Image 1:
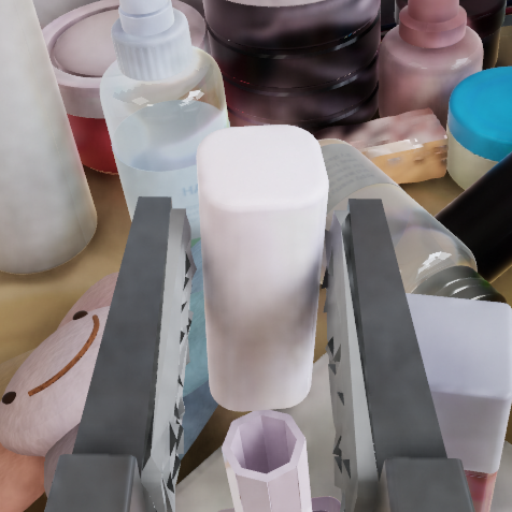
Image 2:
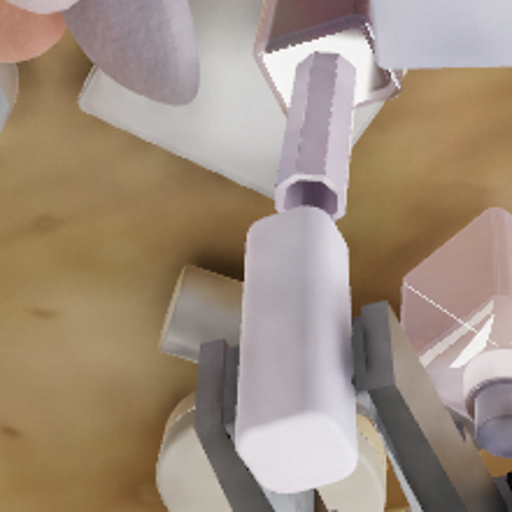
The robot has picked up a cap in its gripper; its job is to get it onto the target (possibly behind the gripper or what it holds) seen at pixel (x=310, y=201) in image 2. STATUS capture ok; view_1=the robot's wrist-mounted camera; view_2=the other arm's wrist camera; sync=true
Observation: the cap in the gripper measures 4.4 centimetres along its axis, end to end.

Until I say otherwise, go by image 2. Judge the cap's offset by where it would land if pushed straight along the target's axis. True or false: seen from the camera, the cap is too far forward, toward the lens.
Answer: True

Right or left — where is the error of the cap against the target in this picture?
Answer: Left

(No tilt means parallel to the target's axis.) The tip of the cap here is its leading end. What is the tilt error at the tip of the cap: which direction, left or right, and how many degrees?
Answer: Left, 6°

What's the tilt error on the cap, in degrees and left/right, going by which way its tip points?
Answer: 6° left

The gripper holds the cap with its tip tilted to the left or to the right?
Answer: The tip is tilted to the left.
